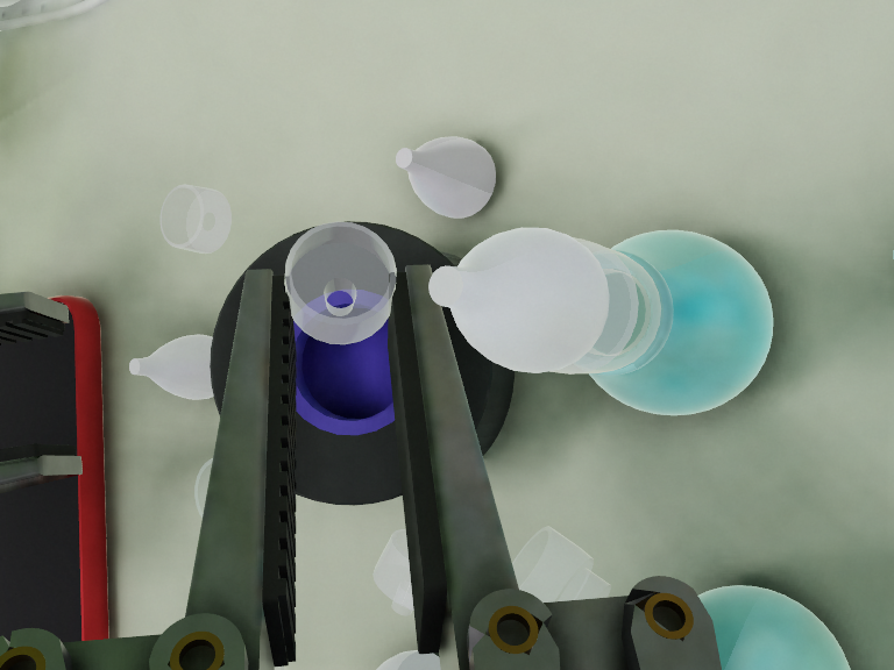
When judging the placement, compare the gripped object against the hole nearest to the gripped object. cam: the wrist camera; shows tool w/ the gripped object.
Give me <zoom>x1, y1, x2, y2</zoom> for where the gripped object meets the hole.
<zoom>220, 130, 580, 490</zoom>
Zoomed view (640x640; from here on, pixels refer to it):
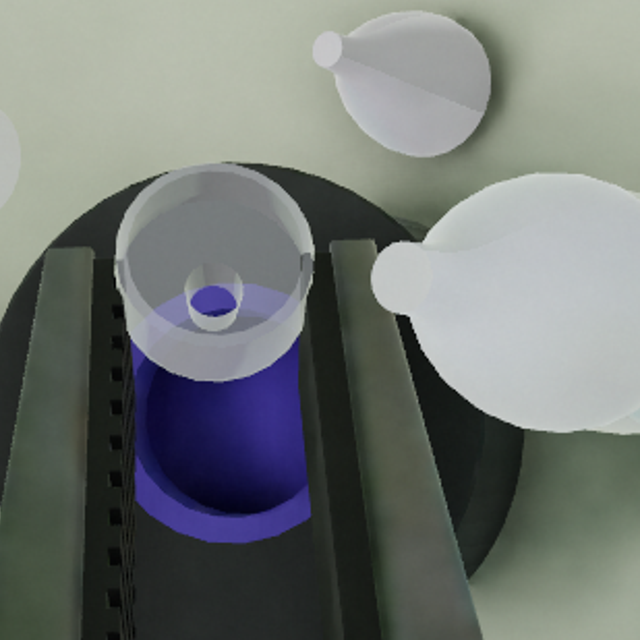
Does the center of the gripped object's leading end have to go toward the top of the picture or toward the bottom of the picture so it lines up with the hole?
Down
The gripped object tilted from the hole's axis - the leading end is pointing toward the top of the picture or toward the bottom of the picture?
Down
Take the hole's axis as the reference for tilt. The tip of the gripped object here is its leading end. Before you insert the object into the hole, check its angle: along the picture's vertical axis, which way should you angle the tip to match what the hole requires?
Up
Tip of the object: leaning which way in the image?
Left
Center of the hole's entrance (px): (231, 412)
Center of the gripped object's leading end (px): (213, 308)
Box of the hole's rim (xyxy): [128, 308, 336, 517]
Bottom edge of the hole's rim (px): (231, 517)
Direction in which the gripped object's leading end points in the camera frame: [-0.13, 0.29, 0.95]
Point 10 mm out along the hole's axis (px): (218, 410)
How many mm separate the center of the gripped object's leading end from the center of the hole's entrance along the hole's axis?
Hard to tell when looking along the axis: roughly 7 to 26 mm. A look from the side would settle it.
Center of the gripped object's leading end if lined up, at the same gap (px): (211, 408)
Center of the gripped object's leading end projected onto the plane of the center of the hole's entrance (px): (233, 320)
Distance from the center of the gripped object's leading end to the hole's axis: 10.8 mm
